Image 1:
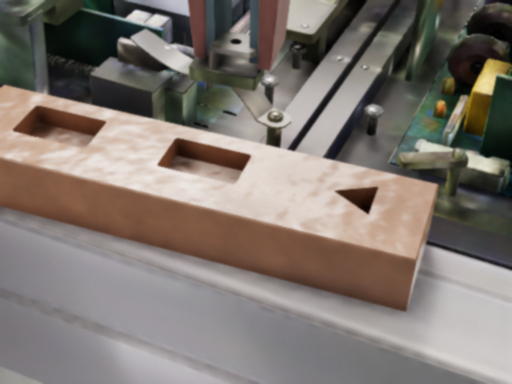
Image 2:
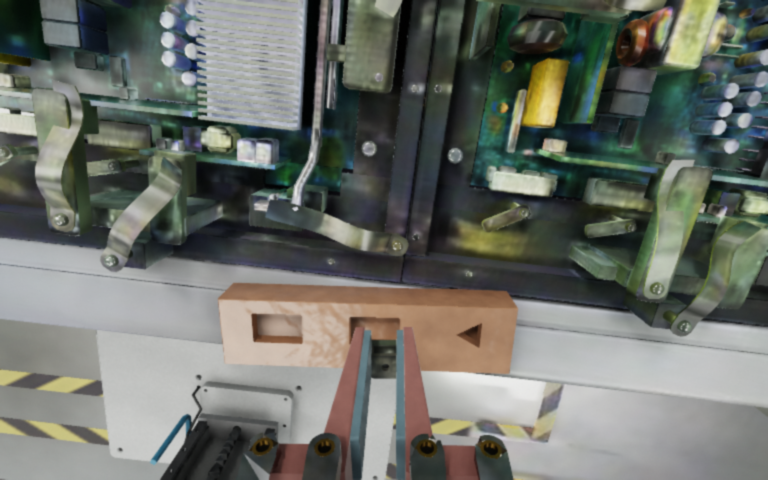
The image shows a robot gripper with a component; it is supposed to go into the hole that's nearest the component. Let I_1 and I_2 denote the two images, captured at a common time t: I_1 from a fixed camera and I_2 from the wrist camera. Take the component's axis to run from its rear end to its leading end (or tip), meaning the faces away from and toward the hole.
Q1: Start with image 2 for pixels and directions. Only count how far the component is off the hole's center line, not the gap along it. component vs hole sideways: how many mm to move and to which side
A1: 4.1 mm, left

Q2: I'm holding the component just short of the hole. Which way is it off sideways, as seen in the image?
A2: Right.

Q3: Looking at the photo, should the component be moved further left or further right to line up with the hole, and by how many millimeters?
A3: Further left, 4.1 mm

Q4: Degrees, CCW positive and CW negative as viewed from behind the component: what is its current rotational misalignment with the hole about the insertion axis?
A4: 3°

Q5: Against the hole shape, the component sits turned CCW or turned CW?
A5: CCW

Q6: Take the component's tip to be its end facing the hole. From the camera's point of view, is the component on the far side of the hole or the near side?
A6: The near side
